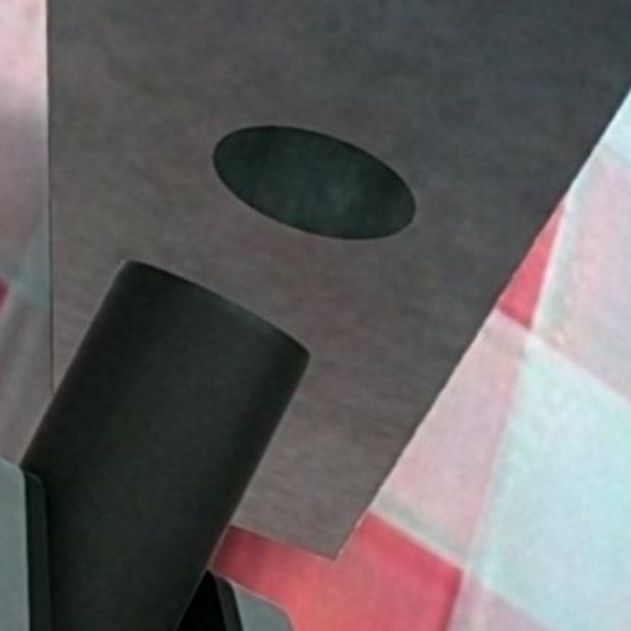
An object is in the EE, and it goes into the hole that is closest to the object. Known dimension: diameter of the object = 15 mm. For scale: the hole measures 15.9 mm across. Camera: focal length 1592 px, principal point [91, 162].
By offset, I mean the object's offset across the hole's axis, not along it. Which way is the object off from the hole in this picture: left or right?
left
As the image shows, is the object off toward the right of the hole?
No
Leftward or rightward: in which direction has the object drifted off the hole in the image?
Leftward
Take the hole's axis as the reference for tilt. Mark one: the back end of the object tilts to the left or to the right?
left
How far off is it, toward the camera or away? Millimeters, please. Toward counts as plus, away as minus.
+4 mm
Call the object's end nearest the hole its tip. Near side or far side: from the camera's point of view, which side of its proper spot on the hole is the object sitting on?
Near side
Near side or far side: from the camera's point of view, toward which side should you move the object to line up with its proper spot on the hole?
Far side
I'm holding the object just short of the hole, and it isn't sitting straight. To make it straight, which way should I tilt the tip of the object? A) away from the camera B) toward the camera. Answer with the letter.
A
